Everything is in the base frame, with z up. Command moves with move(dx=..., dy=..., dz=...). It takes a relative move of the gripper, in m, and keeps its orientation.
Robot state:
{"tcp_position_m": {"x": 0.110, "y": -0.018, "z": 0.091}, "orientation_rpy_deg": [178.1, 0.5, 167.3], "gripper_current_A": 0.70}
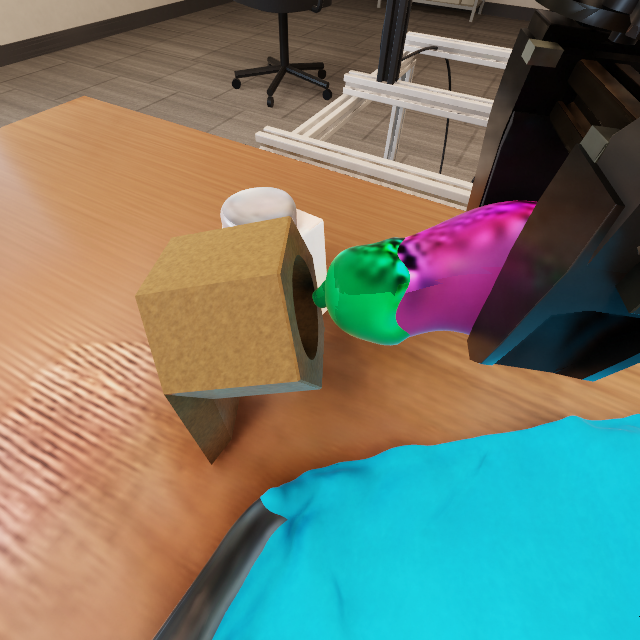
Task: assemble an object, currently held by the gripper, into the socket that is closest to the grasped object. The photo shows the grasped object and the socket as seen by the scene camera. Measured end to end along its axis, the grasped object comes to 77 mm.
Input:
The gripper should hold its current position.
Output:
move(dx=0.000, dy=0.000, dz=0.000)
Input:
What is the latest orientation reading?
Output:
[178.1, 0.5, 167.3]
